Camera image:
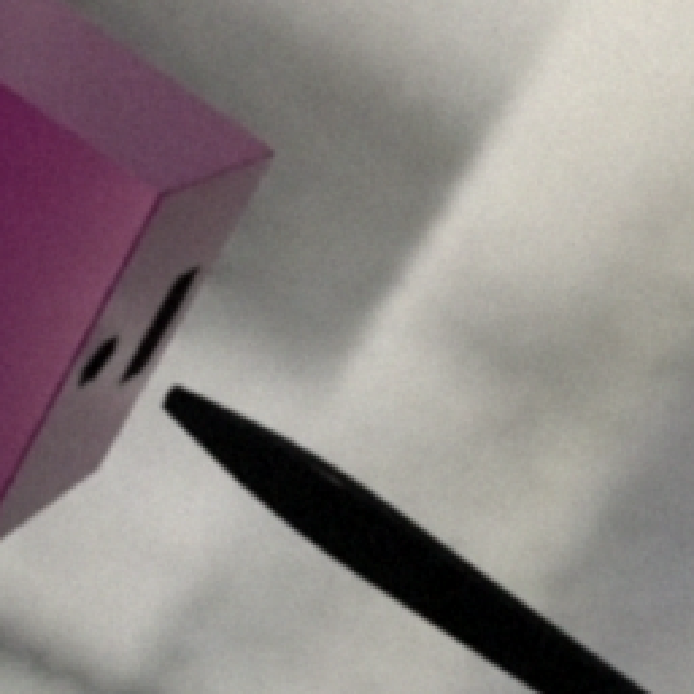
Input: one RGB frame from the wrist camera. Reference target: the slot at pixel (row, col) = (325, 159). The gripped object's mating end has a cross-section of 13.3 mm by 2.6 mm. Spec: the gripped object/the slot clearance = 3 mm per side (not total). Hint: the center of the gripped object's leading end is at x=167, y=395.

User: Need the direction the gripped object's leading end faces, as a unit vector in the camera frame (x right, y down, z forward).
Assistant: [-0.83, -0.56, 0.05]
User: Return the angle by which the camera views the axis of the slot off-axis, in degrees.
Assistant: 76.5°
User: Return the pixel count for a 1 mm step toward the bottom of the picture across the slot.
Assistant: 7.2
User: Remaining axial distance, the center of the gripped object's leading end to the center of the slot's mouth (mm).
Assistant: 6.8 mm
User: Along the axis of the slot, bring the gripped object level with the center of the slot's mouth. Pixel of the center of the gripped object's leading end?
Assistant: x=127, y=367
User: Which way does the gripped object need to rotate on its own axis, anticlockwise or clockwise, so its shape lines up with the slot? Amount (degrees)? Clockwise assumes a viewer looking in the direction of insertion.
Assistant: clockwise, 15.3°
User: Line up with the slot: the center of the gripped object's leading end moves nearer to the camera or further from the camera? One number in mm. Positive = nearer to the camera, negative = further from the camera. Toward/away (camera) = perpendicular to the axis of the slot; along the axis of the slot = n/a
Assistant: -0.7
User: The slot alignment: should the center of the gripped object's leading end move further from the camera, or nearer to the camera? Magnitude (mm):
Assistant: further, 0.7 mm
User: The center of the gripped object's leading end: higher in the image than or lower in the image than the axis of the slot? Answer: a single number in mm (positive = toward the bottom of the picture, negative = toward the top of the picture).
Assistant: 7.2
